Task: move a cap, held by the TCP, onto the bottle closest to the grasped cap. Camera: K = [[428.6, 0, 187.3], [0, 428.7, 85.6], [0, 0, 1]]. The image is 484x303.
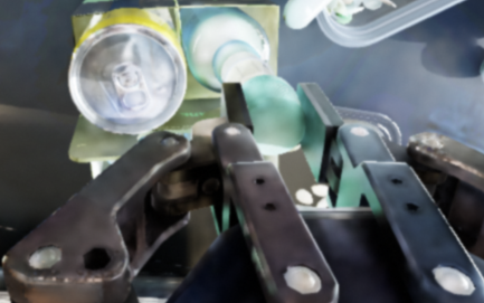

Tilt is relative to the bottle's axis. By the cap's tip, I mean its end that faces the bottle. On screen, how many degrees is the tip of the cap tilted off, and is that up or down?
5°, up

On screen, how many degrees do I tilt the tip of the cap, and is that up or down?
5°, down

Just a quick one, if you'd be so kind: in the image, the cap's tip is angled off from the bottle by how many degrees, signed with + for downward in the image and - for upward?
-5°

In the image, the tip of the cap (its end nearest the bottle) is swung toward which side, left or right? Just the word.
right

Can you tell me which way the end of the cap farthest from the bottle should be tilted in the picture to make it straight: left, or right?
Right
